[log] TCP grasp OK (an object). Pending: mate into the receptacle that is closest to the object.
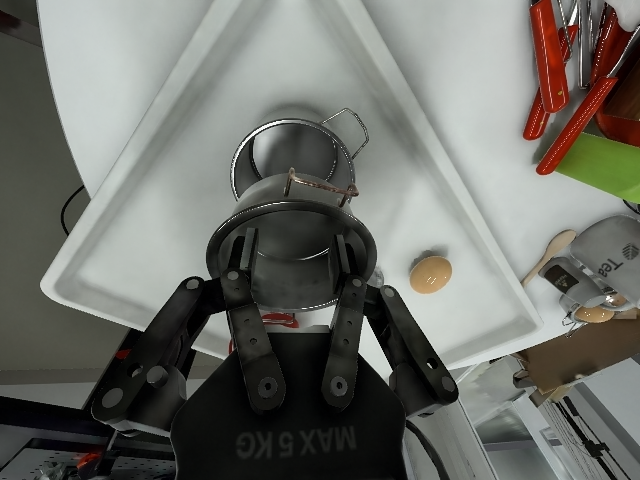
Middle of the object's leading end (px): [294, 223]
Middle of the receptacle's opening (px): [294, 186]
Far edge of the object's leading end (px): [294, 260]
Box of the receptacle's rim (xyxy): [235, 124, 350, 232]
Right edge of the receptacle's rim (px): [351, 187]
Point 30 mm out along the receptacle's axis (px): [294, 205]
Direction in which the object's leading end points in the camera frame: [-0.08, -0.69, 0.72]
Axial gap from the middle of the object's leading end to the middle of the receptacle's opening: 24 mm
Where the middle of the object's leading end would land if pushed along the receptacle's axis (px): [294, 206]
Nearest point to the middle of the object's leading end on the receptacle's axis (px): [294, 201]

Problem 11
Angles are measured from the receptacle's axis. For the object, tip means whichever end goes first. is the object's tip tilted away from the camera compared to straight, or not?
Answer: no

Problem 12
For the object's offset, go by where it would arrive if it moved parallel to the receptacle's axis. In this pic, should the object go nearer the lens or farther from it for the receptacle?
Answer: Nearer

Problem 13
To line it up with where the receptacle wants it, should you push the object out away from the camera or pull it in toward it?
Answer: Pull in
